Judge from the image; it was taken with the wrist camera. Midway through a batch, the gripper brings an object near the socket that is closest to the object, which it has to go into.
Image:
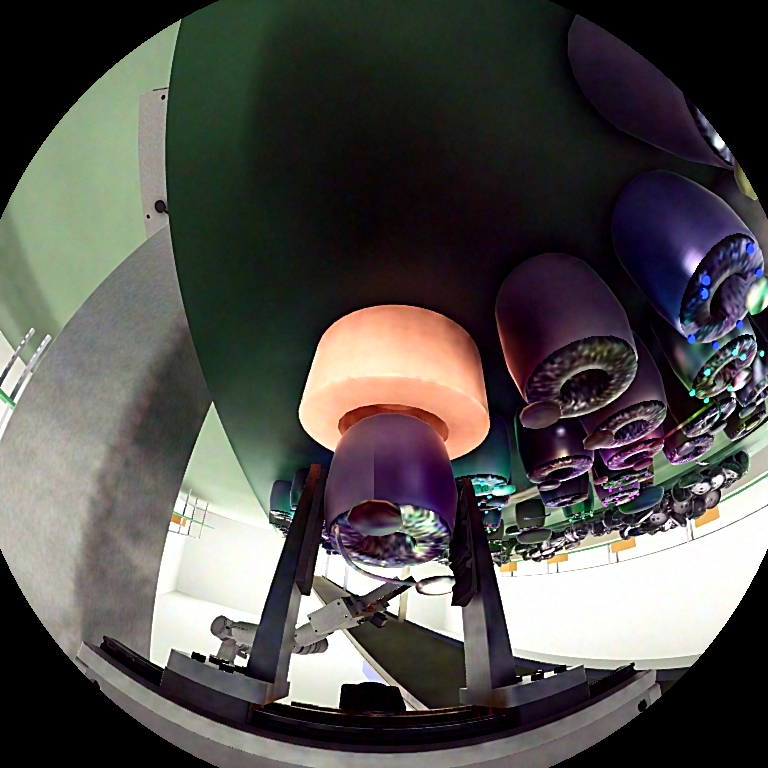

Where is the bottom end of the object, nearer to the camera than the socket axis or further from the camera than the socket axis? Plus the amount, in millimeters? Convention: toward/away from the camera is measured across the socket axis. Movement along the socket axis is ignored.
Further, 0.6 mm
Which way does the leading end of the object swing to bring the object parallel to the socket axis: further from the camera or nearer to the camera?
Nearer
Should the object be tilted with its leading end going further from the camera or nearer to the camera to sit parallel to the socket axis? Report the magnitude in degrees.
Nearer, 24°
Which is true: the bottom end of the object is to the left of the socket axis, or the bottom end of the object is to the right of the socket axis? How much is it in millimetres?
Right, 0.1 mm
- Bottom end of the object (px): (391, 454)
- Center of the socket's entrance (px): (393, 433)
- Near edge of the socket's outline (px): (395, 403)
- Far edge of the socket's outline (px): (391, 454)
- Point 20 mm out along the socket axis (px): (389, 473)
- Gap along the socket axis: 10.5 mm
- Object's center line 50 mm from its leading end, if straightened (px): (381, 565)
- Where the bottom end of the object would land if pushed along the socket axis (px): (393, 434)
